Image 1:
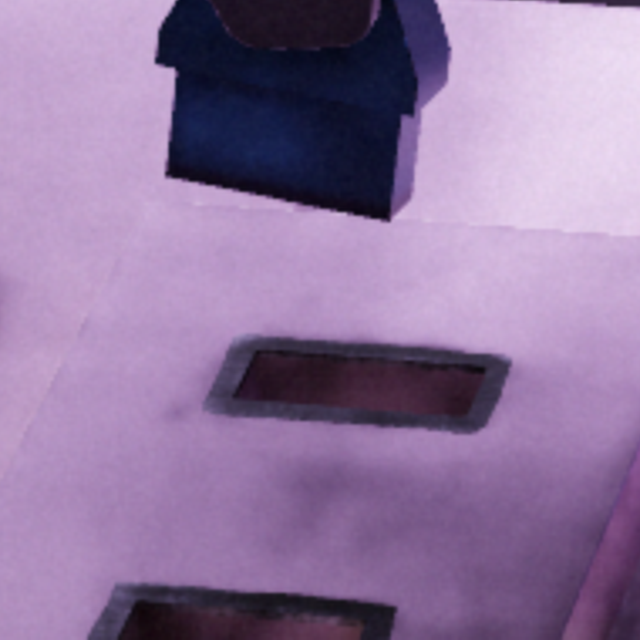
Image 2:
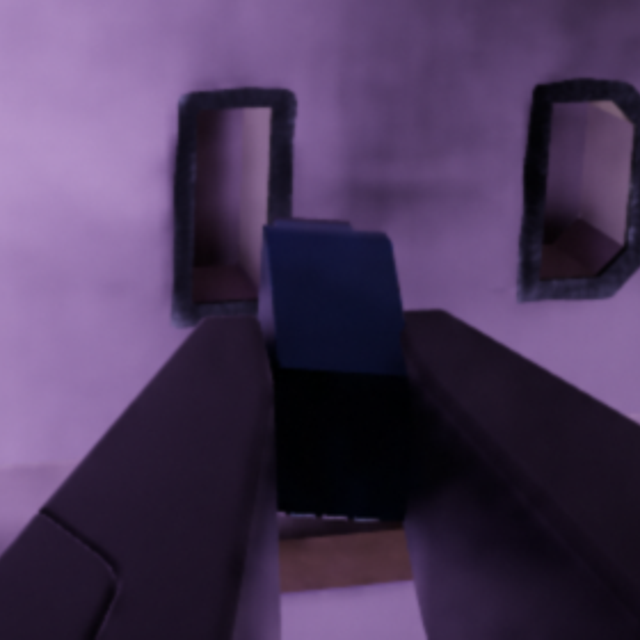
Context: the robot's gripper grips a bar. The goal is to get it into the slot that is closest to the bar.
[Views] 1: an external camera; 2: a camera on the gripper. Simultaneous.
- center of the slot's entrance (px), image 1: (360, 382)
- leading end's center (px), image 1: (288, 187)
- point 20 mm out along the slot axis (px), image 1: (342, 169)
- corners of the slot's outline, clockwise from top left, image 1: (255, 348), (490, 366), (467, 417), (230, 399)
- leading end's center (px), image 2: (304, 328)
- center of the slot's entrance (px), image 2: (232, 206)
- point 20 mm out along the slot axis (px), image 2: (302, 287)
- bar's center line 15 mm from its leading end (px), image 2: (324, 389)
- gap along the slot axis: 19 mm
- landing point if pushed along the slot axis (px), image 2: (239, 248)
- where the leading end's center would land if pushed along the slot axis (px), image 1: (306, 384)

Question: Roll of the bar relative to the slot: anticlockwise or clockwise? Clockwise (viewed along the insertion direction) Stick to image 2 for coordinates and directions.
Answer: clockwise

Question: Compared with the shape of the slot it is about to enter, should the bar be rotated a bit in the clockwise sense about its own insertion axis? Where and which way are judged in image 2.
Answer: No

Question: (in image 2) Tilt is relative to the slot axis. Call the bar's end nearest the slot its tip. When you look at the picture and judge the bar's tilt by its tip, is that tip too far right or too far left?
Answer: The tip is too far right.

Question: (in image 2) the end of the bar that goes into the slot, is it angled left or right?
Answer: right

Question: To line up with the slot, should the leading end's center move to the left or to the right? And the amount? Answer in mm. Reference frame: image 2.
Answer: 1 mm left

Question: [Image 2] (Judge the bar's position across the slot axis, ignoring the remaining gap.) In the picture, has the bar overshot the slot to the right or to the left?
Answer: It has overshot to the right.

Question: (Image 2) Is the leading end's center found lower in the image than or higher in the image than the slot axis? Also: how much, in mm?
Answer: 4 mm lower

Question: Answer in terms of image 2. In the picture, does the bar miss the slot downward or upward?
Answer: It misses downward in the picture.

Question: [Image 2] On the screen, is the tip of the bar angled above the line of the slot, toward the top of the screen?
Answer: No

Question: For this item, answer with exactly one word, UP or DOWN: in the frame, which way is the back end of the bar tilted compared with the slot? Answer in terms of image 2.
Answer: UP

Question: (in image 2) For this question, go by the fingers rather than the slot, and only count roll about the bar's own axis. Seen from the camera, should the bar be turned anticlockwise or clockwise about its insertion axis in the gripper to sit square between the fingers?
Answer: Anticlockwise

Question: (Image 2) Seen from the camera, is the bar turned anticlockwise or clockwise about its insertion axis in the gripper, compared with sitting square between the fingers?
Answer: Clockwise
